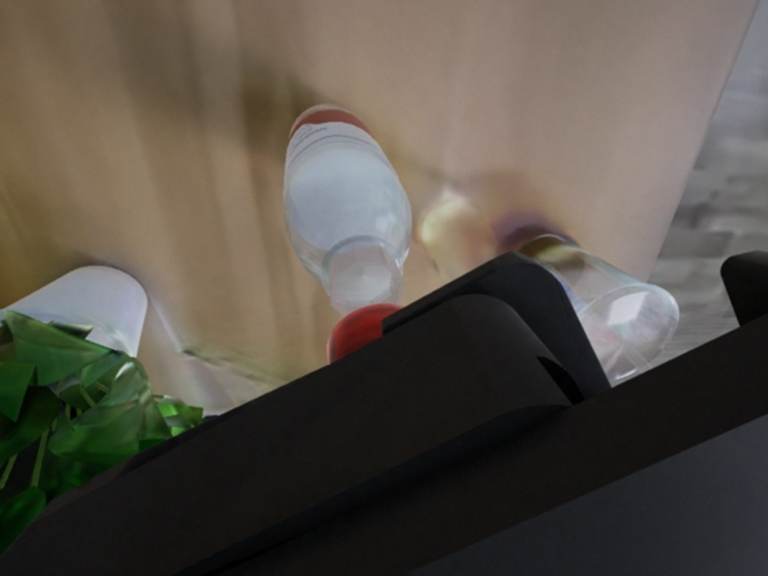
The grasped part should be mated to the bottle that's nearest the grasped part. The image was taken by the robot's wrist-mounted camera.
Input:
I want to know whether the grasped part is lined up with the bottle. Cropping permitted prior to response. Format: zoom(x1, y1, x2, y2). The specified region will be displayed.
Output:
zoom(300, 250, 500, 450)
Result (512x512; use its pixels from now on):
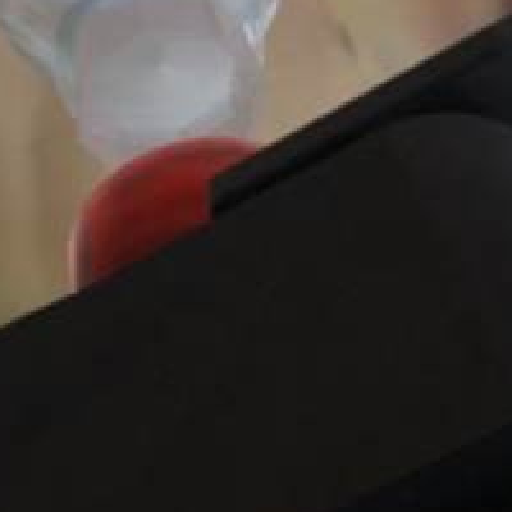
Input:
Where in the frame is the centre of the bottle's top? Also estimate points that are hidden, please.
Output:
[172, 112]
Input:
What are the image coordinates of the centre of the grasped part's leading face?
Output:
[206, 248]
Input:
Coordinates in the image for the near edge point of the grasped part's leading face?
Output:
[178, 140]
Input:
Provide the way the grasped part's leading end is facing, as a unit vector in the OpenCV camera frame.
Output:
[-0.16, -0.53, 0.84]
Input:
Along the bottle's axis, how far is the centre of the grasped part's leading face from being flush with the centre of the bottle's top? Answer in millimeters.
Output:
27 mm
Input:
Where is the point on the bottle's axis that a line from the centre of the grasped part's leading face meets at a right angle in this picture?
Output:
[204, 234]
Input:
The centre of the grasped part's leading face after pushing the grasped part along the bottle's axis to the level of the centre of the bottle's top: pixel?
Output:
[174, 124]
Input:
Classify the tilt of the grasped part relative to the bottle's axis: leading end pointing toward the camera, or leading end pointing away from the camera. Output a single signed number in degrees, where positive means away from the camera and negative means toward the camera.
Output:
0.0
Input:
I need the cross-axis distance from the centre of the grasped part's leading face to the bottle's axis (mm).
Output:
2 mm
